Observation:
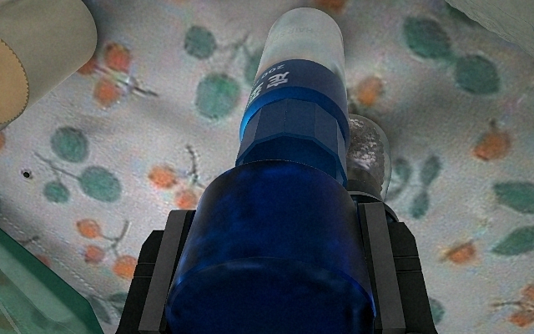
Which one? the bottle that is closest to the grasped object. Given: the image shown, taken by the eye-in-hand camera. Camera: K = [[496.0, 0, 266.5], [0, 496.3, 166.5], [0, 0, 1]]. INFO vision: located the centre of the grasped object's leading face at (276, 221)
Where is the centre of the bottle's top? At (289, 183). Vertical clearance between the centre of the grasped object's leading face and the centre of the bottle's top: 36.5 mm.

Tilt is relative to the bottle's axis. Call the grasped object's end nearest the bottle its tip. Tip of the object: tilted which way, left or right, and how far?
3° to the left
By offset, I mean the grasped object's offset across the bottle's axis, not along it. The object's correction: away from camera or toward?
Away from the camera.
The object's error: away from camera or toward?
Toward the camera.
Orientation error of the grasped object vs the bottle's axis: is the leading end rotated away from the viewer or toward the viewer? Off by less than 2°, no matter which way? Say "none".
Toward
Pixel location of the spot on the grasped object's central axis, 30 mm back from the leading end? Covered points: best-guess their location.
(270, 310)
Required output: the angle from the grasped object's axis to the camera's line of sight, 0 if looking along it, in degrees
45°
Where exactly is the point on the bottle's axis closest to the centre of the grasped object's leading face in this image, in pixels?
(282, 250)
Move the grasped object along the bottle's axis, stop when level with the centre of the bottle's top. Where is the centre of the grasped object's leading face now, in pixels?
(285, 157)
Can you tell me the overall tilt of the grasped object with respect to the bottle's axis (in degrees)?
8°
